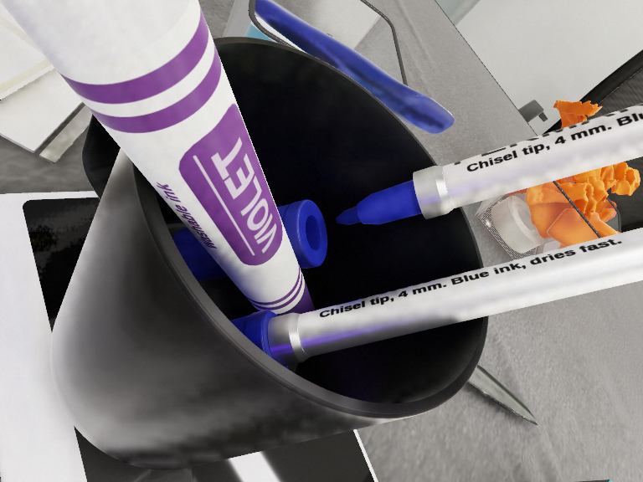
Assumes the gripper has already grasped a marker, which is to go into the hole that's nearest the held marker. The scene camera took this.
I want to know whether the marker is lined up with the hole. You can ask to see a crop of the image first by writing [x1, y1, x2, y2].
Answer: [300, 140, 470, 310]
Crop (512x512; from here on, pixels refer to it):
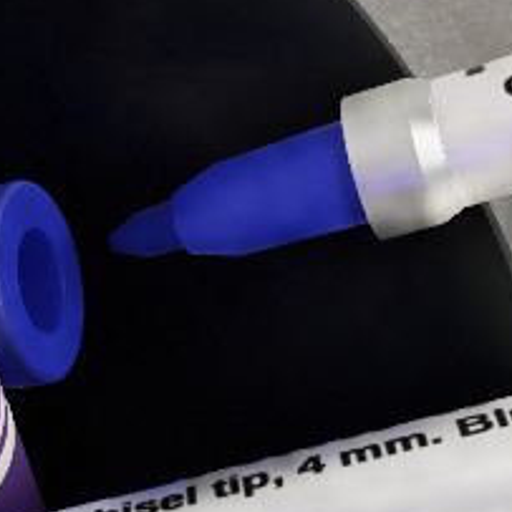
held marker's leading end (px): (111, 244)

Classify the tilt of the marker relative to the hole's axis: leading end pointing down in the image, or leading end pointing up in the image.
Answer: down

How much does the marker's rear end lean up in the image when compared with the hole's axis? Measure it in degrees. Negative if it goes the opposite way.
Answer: 6
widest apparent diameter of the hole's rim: 101 px
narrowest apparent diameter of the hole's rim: 43 px
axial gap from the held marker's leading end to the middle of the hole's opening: 8 mm
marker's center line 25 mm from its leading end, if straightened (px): (393, 193)
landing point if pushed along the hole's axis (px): (30, 258)

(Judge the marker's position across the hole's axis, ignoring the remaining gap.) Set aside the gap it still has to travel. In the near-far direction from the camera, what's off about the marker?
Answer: It's too near the camera.
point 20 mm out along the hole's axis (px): (248, 245)
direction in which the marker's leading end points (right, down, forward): [-0.89, 0.24, 0.39]
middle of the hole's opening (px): (42, 281)
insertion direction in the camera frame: [-0.90, 0.15, 0.40]
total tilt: 6°
